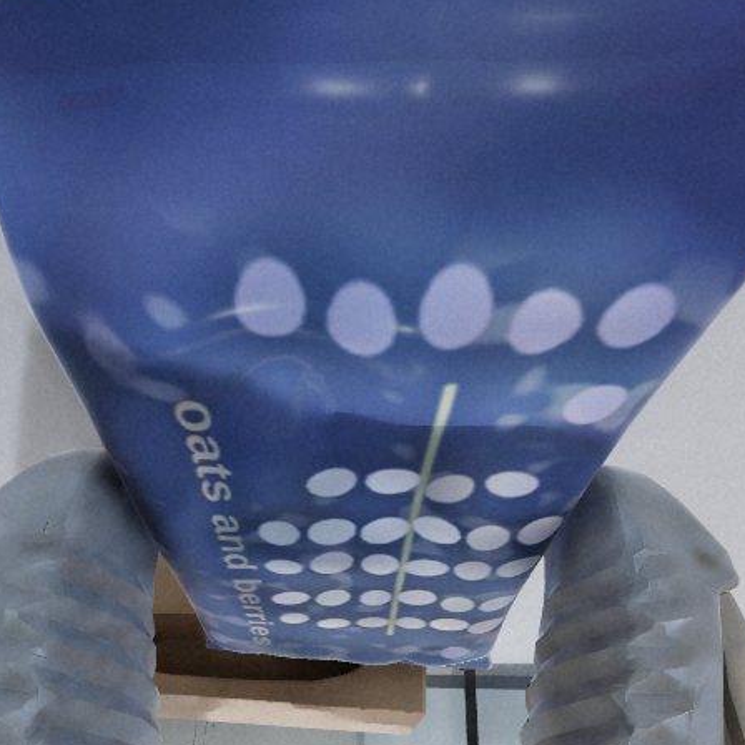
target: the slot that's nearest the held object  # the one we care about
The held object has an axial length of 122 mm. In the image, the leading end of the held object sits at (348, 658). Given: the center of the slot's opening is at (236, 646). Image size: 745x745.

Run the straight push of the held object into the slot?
Not yet. Swing the held object's back end 4° nearer to the camera, pivoting on its leading end. Move the held object 25.1 mm to the left and 11.9 mm further from the camera. Then slide it straight in.
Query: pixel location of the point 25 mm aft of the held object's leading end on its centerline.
(351, 617)
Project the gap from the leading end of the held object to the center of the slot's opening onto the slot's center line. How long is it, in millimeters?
5.0 mm
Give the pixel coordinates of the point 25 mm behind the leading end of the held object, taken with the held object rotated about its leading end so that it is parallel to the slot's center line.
(351, 625)
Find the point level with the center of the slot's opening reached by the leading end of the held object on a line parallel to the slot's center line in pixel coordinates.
(348, 664)
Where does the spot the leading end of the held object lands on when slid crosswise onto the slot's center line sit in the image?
(233, 640)
